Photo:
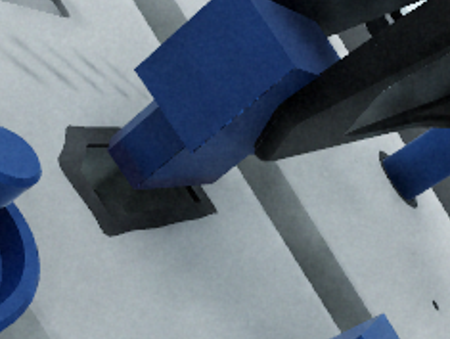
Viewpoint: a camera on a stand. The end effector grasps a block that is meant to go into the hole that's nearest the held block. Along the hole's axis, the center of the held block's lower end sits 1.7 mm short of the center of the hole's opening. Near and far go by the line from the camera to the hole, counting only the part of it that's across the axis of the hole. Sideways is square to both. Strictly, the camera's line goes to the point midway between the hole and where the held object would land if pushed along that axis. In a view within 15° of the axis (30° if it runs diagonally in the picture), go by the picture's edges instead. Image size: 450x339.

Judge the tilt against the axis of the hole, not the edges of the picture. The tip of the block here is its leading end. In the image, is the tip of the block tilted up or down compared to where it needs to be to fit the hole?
down

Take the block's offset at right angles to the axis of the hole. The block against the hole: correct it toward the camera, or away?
toward the camera

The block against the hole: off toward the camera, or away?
away
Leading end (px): [161, 163]
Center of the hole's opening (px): [140, 176]
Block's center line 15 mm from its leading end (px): [240, 96]
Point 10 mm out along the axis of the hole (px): [196, 135]
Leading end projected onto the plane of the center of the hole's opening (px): [152, 169]
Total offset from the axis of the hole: 3 mm
